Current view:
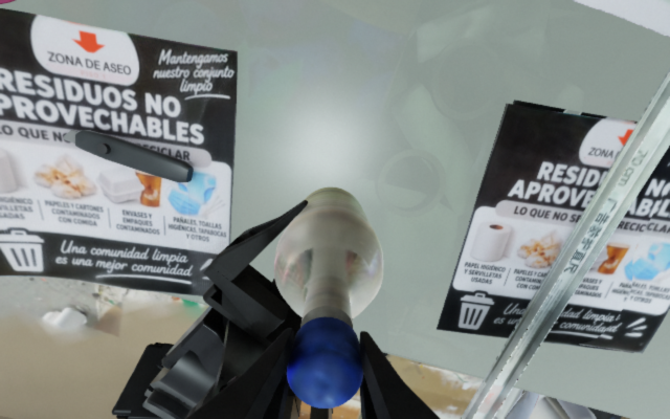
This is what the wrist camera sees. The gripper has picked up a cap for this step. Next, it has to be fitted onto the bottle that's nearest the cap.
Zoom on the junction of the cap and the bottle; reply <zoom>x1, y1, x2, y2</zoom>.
<zoom>250, 279, 390, 419</zoom>
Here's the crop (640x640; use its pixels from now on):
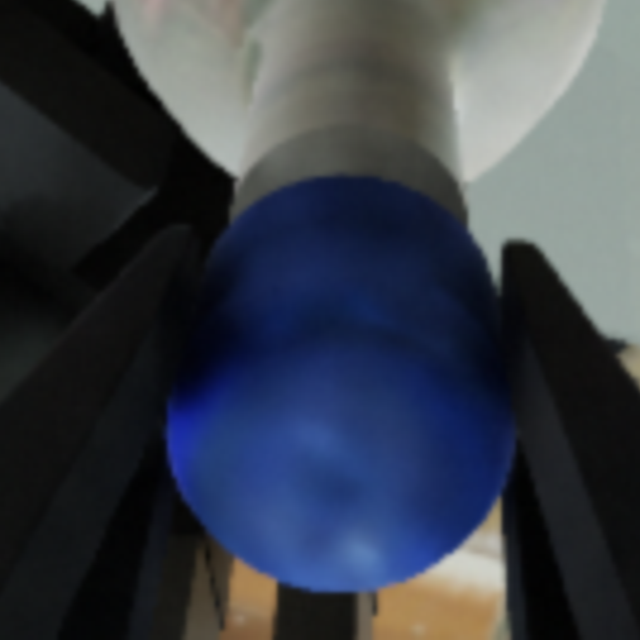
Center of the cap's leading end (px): (347, 312)
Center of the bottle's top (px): (349, 228)
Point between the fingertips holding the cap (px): (348, 288)
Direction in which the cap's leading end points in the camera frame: [0.01, -0.15, 0.99]
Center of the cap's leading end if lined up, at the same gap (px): (346, 292)
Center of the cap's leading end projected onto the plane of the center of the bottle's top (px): (350, 246)
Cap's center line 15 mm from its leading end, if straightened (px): (341, 471)
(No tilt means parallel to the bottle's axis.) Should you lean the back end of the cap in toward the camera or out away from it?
away
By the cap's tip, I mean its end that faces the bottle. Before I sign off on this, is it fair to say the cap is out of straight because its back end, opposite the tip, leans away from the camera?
No
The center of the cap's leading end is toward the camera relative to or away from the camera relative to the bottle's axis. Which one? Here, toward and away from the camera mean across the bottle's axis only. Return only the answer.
Away
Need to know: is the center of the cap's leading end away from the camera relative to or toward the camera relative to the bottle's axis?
Away
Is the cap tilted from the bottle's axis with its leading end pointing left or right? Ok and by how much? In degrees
Right, 1°
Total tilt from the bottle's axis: 6°
